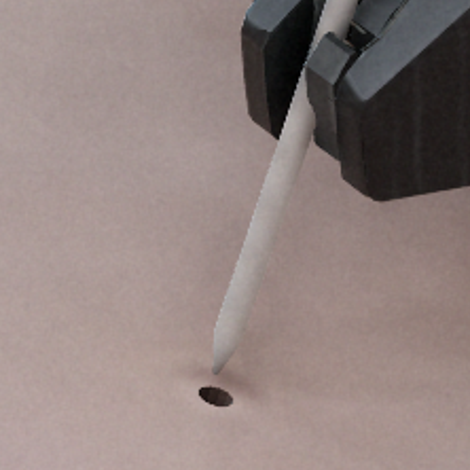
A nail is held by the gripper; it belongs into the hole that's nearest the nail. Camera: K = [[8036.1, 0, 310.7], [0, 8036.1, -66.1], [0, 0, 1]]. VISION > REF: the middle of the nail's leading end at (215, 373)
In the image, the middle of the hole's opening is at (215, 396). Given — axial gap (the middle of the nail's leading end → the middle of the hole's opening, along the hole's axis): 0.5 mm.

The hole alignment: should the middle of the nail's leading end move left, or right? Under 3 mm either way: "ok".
ok
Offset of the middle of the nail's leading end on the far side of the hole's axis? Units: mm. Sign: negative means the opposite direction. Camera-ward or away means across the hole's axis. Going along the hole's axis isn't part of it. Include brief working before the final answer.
Leading end at (215, 373), hole at (215, 396)
Gap along the axis ≈ 0.5 mm
Pushed straight in, it lands at (213, 378)
Its miss has a component of 16.3 px away from the camera
Scale that way ≈ 7.38 px/mm
Offset = 16.3 / 7.38 = 2.2 mm
Answer: 2.2
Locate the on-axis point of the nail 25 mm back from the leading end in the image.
(322, 59)
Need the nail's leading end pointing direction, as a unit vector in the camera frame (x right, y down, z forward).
[-0.29, 0.85, 0.45]
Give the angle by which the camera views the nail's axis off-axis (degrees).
60°
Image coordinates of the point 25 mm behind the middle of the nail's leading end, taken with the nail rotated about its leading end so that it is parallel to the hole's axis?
(320, 56)
